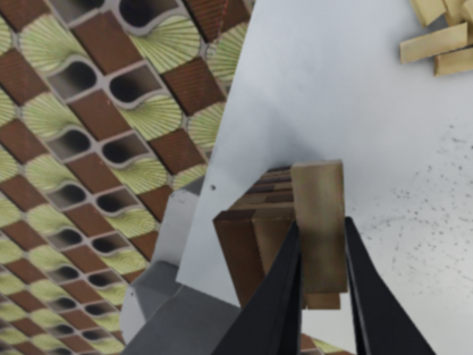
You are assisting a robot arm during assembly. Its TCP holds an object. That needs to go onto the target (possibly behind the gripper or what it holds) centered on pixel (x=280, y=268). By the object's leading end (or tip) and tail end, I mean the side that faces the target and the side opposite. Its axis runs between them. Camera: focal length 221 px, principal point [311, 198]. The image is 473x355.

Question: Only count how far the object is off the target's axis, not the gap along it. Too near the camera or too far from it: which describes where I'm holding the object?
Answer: Too near the camera.
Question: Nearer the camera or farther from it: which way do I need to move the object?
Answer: Farther from it.
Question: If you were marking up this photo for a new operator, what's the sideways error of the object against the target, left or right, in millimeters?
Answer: Right, 18.7 mm
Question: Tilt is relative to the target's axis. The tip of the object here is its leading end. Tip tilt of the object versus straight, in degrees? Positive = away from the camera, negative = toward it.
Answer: +4°
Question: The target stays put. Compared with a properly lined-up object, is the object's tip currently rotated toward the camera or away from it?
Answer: The tip is rotated 4° away from the camera.
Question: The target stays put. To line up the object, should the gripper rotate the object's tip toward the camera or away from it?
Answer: Rotate the tip 4° toward the camera.
